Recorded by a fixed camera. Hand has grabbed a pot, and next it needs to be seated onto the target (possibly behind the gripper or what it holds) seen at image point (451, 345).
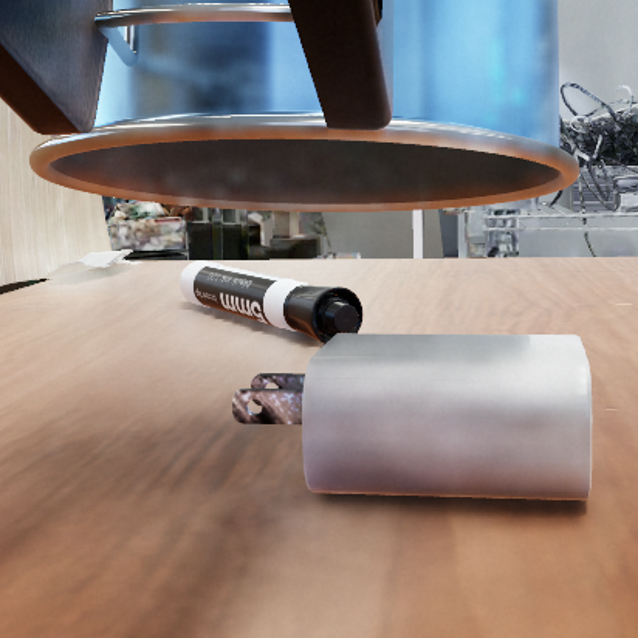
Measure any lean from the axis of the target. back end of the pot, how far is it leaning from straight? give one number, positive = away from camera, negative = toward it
+9°
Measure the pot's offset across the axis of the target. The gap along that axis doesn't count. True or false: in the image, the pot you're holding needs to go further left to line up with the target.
False
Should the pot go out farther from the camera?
No
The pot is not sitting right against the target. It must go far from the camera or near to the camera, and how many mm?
Near to the camera, by 8 mm.
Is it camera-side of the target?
No.
